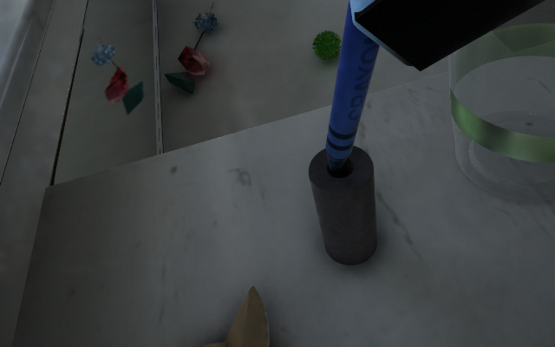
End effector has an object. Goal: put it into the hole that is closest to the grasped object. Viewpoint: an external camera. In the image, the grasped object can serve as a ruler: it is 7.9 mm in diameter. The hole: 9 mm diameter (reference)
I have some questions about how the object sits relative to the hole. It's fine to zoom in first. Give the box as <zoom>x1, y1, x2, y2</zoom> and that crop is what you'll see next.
<zoom>260, 80, 420, 240</zoom>
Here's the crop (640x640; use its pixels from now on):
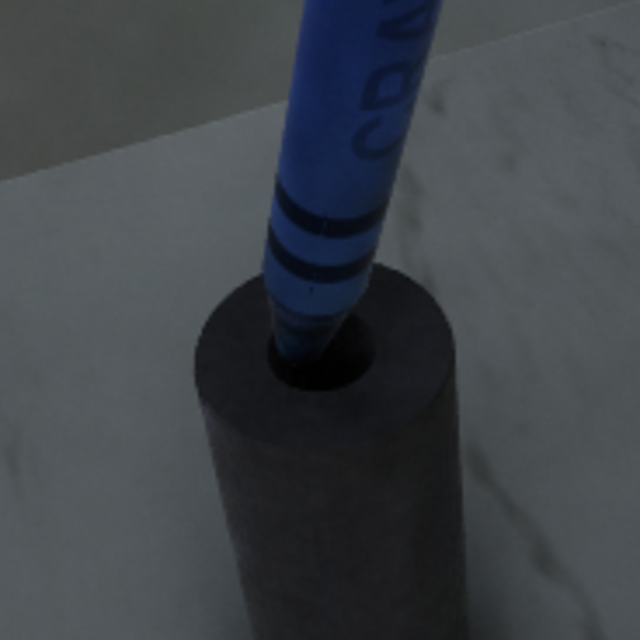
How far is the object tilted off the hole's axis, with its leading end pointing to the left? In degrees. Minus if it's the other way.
9.9
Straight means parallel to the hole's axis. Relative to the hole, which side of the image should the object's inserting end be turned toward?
Right
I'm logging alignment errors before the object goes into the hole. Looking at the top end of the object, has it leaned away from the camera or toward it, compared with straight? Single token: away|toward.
toward
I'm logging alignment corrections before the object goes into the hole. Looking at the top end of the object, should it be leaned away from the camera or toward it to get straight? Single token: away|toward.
away
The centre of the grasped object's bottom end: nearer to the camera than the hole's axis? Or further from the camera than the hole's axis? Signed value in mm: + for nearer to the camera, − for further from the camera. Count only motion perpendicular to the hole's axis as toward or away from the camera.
2.6
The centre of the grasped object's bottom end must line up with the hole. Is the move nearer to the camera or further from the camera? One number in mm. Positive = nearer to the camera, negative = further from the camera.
-2.6
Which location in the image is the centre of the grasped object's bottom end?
(298, 349)
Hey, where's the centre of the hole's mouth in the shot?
(321, 349)
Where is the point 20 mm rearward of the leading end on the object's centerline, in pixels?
(327, 214)
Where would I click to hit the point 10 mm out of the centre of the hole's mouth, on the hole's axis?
(309, 266)
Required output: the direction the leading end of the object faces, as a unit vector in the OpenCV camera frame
[0.01, 0.46, 0.89]
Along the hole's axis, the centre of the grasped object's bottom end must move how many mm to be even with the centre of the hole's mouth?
3.4 mm
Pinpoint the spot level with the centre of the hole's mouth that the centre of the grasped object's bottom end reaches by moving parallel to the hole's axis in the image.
(303, 376)
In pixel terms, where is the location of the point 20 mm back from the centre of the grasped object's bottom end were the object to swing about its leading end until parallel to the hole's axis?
(271, 167)
